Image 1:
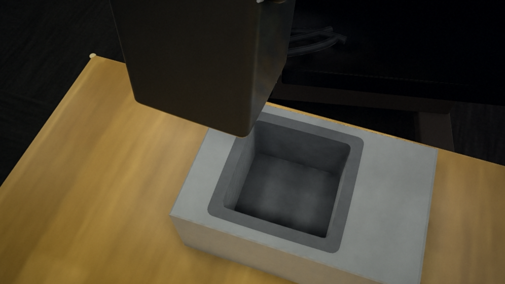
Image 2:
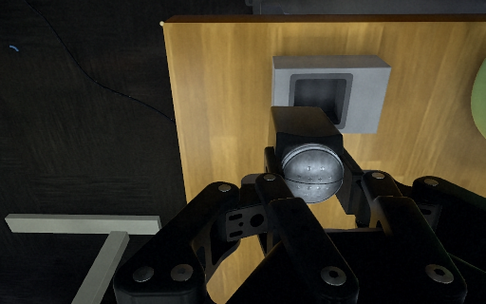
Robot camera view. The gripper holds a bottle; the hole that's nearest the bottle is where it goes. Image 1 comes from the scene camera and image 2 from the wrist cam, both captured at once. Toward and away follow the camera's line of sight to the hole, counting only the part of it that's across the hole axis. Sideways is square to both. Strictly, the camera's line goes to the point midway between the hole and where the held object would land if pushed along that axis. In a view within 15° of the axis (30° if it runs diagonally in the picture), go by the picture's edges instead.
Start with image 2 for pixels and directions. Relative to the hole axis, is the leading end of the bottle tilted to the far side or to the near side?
far side
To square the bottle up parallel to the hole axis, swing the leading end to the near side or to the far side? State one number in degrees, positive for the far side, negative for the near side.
-6
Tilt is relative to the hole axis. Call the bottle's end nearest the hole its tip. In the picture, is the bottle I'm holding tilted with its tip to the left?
Yes
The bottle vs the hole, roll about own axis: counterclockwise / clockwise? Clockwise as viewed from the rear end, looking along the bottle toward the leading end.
clockwise
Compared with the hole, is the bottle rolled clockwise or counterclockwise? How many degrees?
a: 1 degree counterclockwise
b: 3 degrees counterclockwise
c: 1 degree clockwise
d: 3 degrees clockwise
d
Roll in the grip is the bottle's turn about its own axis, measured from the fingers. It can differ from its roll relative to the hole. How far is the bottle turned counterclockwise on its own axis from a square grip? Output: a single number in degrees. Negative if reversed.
-2
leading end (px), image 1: (214, 80)
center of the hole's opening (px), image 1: (288, 174)
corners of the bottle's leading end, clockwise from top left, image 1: (187, 30), (288, 60), (246, 142), (131, 102)
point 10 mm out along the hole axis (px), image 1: (290, 161)
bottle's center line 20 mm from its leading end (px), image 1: (212, 22)
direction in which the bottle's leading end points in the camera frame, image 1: [-0.05, 0.60, 0.79]
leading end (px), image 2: (293, 130)
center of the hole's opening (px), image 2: (318, 102)
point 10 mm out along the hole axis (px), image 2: (320, 108)
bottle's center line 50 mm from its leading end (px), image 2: (306, 163)
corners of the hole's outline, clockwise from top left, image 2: (295, 79), (347, 78), (340, 125), (292, 125)
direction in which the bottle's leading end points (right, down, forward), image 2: [0.01, -0.41, 0.91]
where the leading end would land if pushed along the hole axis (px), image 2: (287, 103)
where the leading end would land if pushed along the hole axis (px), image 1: (226, 157)
